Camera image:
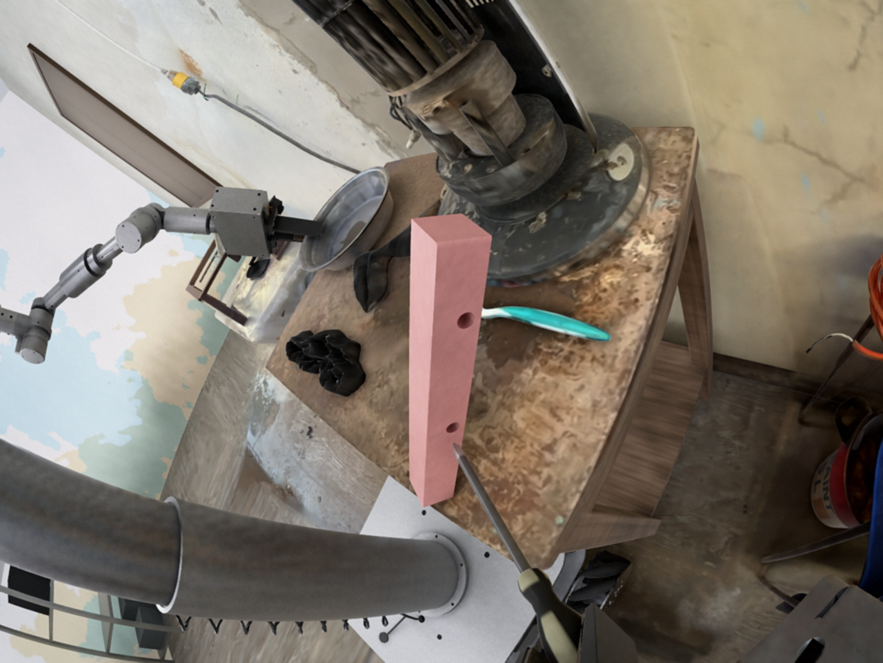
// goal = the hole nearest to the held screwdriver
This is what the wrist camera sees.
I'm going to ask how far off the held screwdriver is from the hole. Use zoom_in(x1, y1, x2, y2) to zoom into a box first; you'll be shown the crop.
zoom_in(420, 390, 520, 490)
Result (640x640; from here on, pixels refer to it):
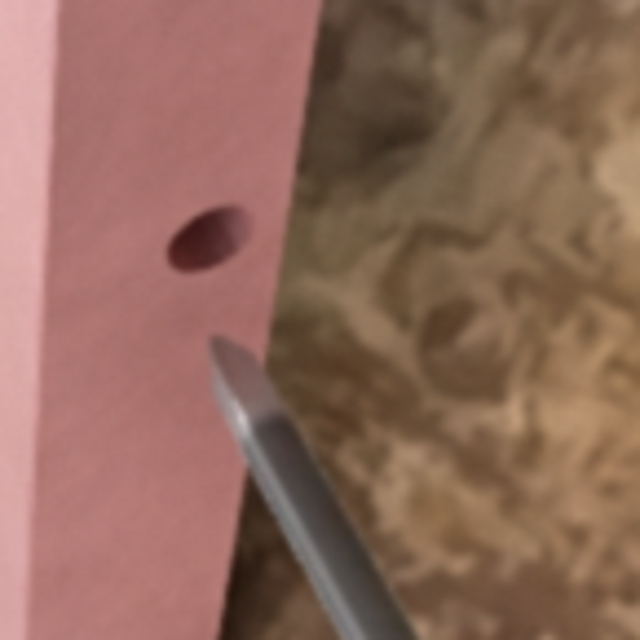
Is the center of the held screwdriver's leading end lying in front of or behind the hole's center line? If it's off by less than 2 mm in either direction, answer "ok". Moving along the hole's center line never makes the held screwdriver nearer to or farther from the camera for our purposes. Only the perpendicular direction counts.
behind
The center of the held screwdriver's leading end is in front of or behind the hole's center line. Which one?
behind
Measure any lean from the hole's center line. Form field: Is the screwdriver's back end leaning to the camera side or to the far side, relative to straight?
The back end leans 12.7° to the camera side.
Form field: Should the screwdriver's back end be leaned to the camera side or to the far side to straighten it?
The back end should be leaned 12.7° to the far side.
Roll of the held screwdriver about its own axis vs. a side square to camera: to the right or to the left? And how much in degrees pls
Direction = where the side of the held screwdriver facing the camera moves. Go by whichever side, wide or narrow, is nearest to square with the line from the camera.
Can't tell exactly from this view: probably between 5.0 degrees left and 28.0 degrees right. I'd look again from closer, or from another side.
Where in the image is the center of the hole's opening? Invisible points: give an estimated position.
(211, 239)
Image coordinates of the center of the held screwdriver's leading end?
(213, 338)
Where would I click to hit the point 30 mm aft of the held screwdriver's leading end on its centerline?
(340, 566)
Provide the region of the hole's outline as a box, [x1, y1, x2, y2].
[165, 205, 255, 272]
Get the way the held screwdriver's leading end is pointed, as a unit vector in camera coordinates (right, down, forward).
[-0.32, -0.42, 0.85]
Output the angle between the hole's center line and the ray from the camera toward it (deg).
57.3 degrees
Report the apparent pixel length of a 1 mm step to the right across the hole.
11.1
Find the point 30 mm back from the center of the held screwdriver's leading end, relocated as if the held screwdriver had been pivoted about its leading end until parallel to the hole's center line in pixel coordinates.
(366, 597)
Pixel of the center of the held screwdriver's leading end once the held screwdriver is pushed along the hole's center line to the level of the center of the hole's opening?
(185, 288)
